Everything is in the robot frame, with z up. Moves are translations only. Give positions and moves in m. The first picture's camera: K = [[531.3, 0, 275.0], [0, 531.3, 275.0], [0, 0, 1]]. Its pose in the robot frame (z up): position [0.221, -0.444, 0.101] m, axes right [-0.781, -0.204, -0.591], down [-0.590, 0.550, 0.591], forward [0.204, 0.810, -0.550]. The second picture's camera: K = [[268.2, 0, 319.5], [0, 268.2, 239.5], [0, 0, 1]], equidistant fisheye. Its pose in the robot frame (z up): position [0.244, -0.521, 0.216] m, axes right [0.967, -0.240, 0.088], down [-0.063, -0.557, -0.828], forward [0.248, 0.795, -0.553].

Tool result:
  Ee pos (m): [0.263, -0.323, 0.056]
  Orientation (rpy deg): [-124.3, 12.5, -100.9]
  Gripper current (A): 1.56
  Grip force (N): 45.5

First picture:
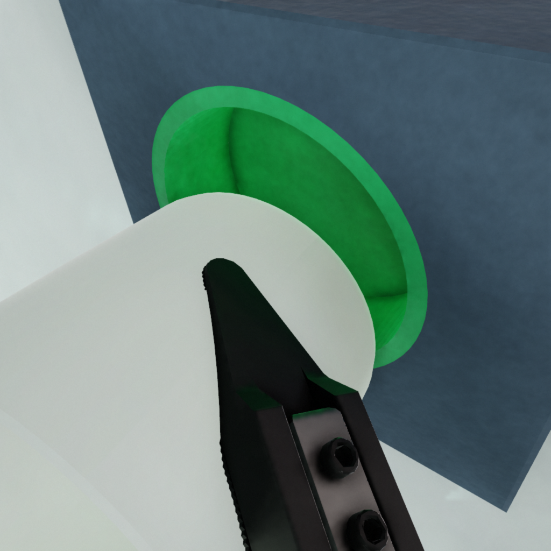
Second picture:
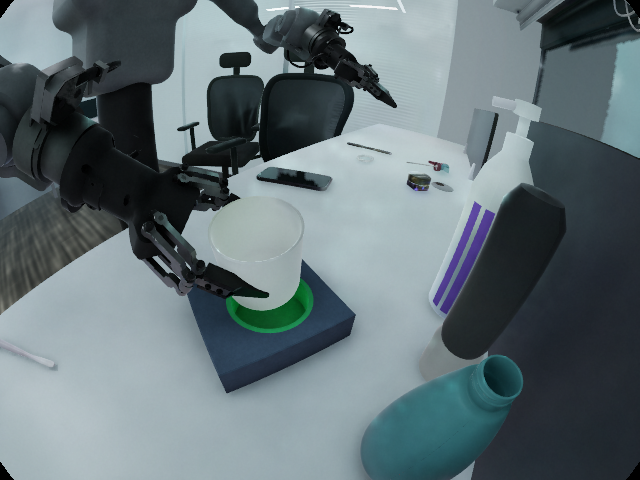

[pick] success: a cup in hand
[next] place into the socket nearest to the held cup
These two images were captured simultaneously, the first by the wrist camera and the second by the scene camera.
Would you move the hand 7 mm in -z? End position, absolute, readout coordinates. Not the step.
[0.263, -0.323, 0.049]
